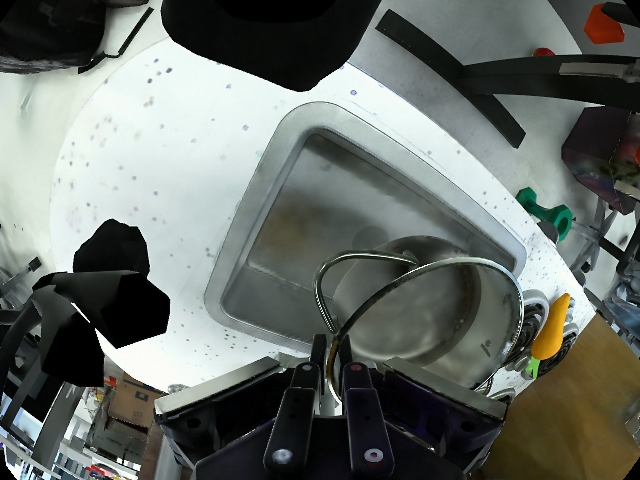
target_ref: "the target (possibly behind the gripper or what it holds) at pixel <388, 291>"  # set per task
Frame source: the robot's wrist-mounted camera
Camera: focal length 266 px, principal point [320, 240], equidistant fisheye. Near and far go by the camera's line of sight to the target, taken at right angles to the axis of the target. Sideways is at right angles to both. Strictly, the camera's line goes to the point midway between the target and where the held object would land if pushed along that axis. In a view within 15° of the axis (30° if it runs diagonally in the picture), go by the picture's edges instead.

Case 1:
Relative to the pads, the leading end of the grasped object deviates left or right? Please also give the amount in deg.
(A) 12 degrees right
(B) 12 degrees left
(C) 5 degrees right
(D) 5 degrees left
D
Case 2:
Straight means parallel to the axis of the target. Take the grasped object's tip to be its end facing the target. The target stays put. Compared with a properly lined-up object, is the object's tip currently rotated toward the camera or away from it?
The tip is rotated 8° away from the camera.
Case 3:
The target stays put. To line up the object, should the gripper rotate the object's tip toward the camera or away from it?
Rotate the tip 8° toward the camera.
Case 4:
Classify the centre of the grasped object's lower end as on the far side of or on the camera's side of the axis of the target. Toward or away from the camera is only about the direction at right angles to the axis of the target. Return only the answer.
far side
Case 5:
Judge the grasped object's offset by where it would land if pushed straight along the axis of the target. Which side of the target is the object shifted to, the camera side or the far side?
The far side, 9 mm.
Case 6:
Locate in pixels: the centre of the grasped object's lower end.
[405, 305]
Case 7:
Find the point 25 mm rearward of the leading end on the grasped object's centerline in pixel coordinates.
[417, 324]
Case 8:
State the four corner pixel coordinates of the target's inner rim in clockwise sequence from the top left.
[308, 118], [519, 263], [420, 371], [215, 311]
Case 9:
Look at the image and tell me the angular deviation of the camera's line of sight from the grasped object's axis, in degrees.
39
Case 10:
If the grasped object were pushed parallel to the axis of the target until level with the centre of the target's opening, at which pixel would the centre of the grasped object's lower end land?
[400, 294]
